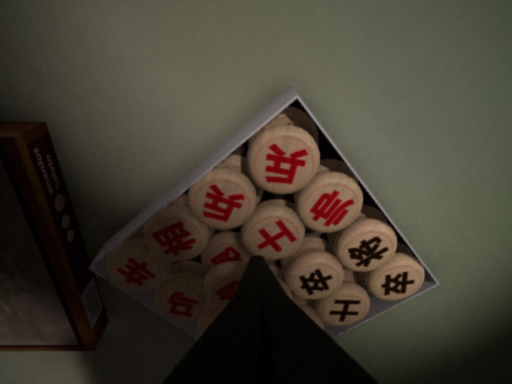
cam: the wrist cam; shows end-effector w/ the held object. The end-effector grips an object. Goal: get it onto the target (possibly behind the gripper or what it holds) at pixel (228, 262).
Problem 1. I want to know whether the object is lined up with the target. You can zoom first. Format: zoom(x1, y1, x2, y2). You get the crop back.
zoom(180, 210, 290, 320)
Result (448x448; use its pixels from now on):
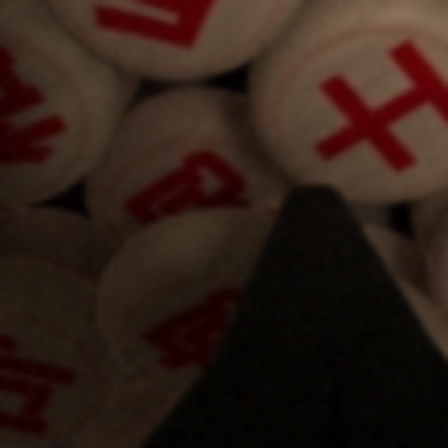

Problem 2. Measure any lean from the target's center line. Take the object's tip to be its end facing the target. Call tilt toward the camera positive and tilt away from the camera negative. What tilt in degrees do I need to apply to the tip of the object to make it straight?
-8.2°

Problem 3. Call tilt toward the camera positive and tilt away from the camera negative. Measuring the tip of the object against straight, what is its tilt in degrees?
+8.2°

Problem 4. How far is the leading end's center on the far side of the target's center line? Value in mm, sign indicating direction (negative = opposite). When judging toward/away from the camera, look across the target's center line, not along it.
0

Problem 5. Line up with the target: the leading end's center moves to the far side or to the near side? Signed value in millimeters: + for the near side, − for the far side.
0

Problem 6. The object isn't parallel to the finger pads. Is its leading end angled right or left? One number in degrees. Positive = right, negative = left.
+1.0

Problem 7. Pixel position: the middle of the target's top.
[199, 213]

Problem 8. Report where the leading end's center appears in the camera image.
[227, 276]

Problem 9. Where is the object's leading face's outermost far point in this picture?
[222, 344]

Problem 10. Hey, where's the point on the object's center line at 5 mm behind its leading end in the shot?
[226, 316]

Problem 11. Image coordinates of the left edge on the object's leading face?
[109, 271]

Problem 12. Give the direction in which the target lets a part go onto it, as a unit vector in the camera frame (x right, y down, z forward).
[-0.02, -0.49, 0.87]

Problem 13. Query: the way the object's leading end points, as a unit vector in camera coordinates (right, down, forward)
[-0.02, -0.61, 0.80]

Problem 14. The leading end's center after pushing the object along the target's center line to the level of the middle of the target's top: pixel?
[230, 216]

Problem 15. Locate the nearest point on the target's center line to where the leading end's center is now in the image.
[194, 273]
